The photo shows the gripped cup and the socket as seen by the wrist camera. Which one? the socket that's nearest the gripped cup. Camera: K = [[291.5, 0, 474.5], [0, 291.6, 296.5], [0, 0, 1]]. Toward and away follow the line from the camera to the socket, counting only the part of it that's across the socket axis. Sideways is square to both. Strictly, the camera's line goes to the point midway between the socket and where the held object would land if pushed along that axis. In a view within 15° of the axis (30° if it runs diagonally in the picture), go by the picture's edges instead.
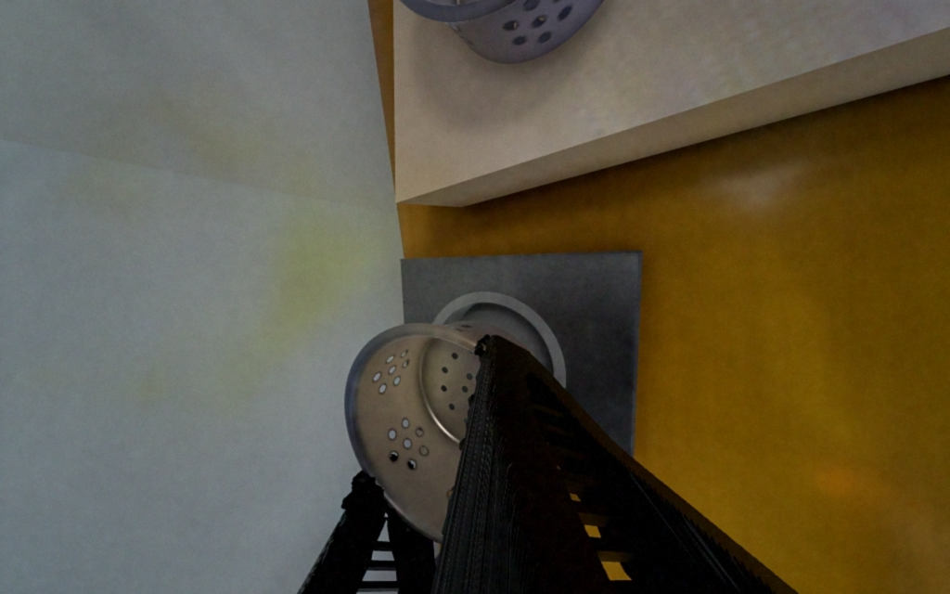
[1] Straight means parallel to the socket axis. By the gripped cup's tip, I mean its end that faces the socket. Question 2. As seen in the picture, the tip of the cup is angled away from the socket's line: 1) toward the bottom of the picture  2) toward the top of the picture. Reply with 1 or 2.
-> 2
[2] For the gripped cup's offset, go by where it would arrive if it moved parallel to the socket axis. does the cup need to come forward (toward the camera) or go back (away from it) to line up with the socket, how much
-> back, 7.5 mm
